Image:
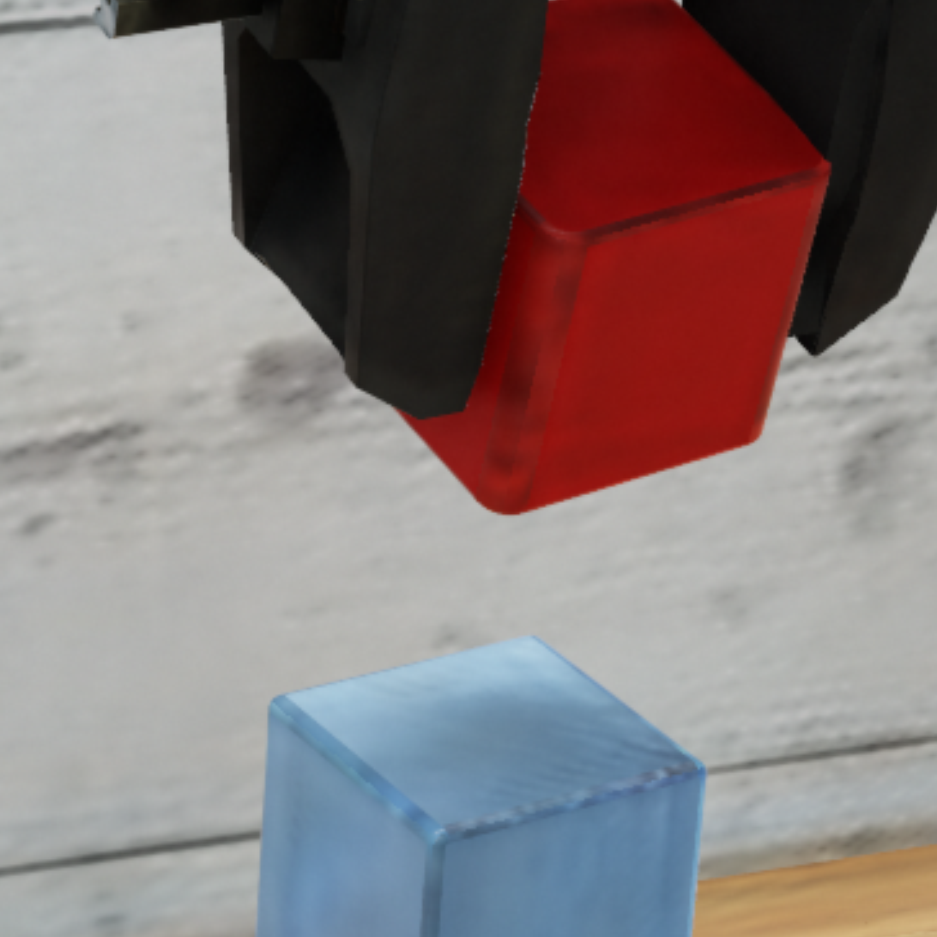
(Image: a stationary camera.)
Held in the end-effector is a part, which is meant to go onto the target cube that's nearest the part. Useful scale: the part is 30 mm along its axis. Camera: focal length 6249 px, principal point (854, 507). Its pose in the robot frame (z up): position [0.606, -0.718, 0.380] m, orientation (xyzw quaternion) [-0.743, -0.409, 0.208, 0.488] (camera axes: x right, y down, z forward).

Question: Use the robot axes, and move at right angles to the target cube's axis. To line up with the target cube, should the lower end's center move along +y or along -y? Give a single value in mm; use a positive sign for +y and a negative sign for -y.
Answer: 0.4
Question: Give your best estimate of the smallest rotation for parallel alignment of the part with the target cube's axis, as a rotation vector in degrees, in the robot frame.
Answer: [-2, -15, 0]
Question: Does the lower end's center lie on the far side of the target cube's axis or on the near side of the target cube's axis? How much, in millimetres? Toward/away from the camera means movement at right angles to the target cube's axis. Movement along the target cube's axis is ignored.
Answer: near side, 4.2 mm
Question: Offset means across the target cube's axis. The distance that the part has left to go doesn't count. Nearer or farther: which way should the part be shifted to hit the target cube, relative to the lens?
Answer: Farther
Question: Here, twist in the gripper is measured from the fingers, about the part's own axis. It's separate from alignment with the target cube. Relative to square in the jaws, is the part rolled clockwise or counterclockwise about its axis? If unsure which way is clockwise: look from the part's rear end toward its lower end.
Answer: counterclockwise
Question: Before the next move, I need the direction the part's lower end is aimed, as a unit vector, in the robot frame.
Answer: [-0.26, 0.03, -0.97]
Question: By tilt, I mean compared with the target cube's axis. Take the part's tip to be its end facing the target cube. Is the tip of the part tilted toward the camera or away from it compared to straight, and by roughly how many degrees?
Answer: Away from the camera, 13.5°
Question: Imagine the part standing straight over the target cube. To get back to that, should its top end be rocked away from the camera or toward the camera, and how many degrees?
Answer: Away from the camera, 13.5 degrees.
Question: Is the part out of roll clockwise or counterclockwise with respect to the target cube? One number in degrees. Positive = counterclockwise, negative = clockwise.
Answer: 2.7
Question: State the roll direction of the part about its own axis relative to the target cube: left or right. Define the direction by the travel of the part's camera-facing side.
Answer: right
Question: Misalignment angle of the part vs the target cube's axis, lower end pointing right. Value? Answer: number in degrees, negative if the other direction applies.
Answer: -7.0
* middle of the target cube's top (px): (487, 727)
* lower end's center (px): (541, 381)
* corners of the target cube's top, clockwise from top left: (261, 692), (537, 626), (715, 763), (434, 836)
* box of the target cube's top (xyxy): [261, 626, 715, 836]
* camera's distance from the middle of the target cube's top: 55.4 cm
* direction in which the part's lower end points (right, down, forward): [-0.21, 0.75, 0.62]
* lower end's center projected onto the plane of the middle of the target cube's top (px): (513, 752)
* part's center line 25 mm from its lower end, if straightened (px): (562, 111)
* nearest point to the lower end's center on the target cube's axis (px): (515, 358)
